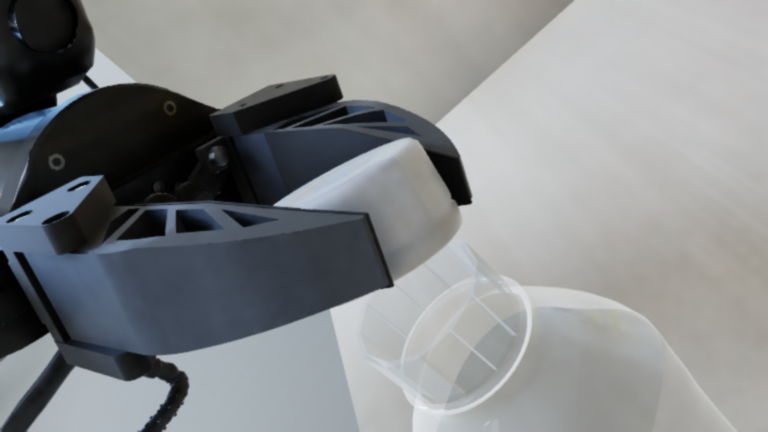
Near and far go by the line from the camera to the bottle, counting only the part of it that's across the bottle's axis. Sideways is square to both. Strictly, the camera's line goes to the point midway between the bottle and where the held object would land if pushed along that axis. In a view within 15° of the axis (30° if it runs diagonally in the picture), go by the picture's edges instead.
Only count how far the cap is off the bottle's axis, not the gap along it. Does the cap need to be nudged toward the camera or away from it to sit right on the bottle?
Away from it
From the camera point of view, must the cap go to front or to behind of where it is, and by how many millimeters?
To behind, 1.4 mm
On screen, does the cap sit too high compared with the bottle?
Yes
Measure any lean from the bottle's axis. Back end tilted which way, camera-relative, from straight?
Away from the camera.
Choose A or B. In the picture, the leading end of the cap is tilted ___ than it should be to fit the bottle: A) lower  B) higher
A
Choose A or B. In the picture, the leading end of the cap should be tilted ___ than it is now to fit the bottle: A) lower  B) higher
B
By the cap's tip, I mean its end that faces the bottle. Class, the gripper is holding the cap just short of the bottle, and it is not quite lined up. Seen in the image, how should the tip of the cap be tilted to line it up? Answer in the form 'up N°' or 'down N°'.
up 19.8°
